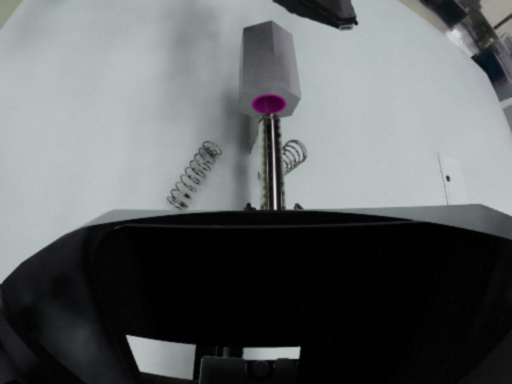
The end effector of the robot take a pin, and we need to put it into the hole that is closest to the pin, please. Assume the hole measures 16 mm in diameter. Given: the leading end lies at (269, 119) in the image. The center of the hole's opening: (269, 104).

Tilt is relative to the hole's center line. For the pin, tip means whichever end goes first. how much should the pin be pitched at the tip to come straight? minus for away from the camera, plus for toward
+5°
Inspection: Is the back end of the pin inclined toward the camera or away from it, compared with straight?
The back end is inclined 5° toward the camera.
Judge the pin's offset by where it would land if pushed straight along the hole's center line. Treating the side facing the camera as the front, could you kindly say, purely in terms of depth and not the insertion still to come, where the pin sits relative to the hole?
Behind it
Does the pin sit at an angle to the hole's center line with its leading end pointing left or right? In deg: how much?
0 deg
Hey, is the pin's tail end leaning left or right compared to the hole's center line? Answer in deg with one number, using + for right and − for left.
0
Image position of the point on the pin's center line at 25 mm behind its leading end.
(271, 159)
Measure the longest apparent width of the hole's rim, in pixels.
29
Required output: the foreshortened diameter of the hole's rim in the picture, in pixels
17
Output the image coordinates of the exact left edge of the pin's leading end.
(258, 119)
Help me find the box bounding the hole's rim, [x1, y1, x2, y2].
[254, 96, 283, 112]
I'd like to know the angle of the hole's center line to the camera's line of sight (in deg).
55
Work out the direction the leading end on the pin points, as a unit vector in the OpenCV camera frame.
[-0.01, -0.93, 0.36]
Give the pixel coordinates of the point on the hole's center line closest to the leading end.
(269, 115)
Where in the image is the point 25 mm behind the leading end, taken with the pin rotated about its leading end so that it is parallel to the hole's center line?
(271, 161)
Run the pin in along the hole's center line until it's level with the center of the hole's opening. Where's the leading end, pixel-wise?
(269, 108)
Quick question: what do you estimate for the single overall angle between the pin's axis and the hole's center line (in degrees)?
5
